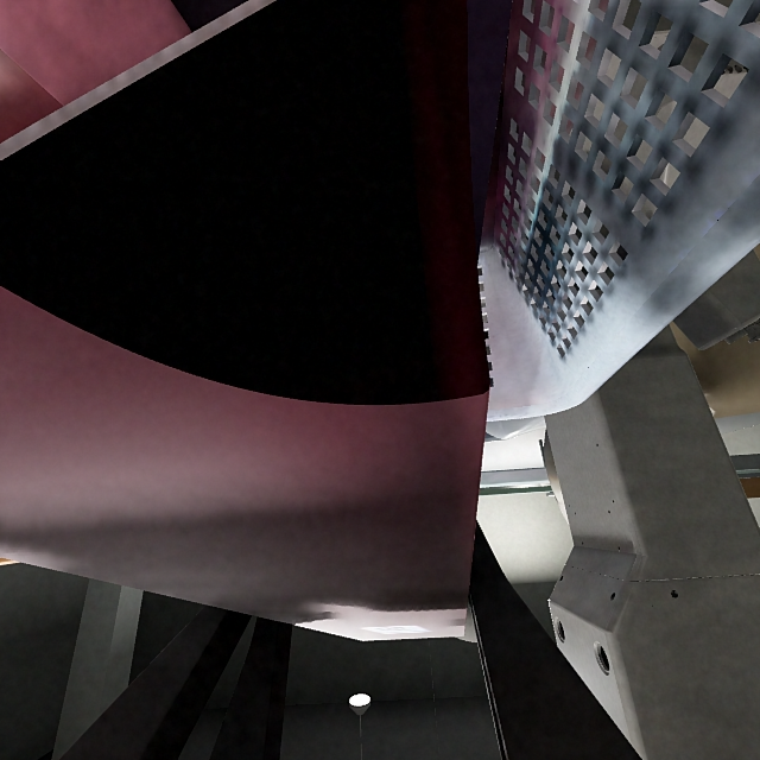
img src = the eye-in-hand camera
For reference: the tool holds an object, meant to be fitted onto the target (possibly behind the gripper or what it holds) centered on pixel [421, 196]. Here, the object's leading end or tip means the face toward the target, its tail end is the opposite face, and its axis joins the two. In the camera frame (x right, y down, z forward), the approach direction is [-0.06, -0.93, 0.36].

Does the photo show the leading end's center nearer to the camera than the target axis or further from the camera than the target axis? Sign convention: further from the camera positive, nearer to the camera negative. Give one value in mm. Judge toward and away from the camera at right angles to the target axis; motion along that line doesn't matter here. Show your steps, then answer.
Leading end at (366, 434), target at (421, 196)
Gap along the axis ≈ 90.6 mm
Pushed straight on, it lands at (358, 238)
Its miss has a component of 34.9 px further from the camera
Scale that way ≈ 1.81 px/mm
Offset = 34.9 / 1.81 = 19.3 mm
Answer: 19.3
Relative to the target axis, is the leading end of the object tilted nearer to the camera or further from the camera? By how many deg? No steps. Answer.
17° further
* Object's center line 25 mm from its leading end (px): (367, 502)
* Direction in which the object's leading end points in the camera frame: [-0.03, -0.78, 0.62]
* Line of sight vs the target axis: 43°
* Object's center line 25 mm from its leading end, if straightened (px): (370, 506)
